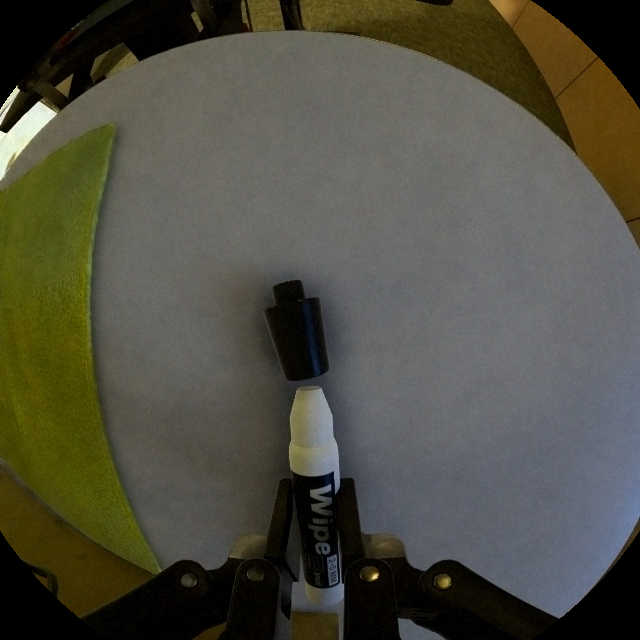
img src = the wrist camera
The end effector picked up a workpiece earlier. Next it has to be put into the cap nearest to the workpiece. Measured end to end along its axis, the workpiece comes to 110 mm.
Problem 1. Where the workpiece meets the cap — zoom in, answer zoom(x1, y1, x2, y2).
zoom(210, 340, 400, 530)
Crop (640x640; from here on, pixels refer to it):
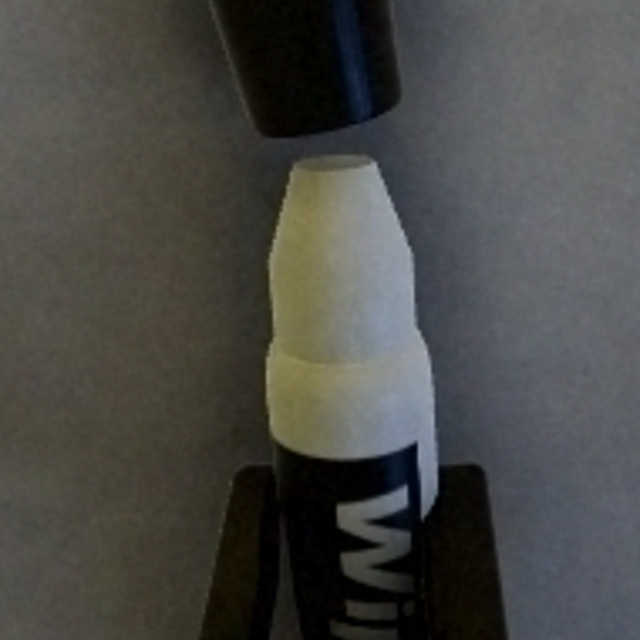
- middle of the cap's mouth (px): [327, 110]
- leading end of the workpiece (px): [333, 162]
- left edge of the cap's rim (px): [255, 127]
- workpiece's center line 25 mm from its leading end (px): [349, 390]
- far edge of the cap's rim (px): [324, 96]
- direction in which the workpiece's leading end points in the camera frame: [-0.06, -1.00, 0.06]
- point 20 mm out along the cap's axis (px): [372, 290]
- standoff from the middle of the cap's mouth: 5.1 mm
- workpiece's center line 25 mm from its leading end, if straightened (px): [388, 375]
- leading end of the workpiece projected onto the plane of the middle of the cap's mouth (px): [321, 113]

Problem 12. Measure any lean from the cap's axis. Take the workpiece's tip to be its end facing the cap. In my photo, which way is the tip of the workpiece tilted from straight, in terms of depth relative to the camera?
Away from the camera

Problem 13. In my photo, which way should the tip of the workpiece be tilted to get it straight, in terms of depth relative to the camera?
Toward the camera
